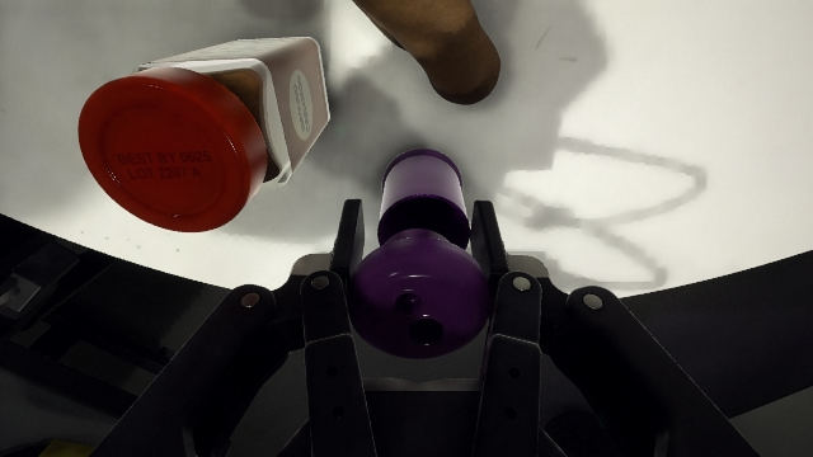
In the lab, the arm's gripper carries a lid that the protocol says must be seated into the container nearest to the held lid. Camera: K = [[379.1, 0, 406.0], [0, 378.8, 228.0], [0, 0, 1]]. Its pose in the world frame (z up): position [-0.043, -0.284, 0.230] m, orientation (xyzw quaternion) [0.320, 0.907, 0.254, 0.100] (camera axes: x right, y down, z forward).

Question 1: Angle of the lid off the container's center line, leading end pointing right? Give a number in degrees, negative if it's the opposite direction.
-1
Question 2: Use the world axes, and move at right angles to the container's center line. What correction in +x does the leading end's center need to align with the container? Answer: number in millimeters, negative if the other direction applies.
3
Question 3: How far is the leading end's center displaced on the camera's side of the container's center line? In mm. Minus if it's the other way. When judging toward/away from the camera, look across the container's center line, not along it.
10
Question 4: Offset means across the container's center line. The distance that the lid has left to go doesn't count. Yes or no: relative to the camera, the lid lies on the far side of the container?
No
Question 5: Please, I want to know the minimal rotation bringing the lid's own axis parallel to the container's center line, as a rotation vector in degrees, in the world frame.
[1, 1, 0]
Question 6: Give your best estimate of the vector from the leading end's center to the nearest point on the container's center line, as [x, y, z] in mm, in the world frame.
[3.4, 9.4, 0.0]
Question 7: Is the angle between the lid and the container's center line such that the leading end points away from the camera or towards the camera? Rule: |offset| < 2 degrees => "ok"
ok
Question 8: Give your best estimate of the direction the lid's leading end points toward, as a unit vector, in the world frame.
[0.01, -0.01, -1.00]
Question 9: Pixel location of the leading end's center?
(417, 261)
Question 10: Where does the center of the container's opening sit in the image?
(423, 235)
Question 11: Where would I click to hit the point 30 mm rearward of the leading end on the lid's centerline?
(419, 320)
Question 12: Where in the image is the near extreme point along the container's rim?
(423, 197)
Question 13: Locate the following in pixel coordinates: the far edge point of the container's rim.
(424, 269)
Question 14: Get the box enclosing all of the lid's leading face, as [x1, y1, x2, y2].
[378, 228, 455, 291]
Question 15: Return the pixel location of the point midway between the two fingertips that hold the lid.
(417, 216)
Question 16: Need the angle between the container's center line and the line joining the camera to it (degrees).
33 degrees
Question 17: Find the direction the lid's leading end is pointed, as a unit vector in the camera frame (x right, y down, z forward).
[0.00, -0.53, 0.85]
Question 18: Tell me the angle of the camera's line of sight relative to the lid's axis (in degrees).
37 degrees
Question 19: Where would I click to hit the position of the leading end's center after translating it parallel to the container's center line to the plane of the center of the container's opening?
(416, 217)
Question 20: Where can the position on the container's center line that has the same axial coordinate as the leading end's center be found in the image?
(425, 281)
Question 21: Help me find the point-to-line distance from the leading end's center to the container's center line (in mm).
10 mm
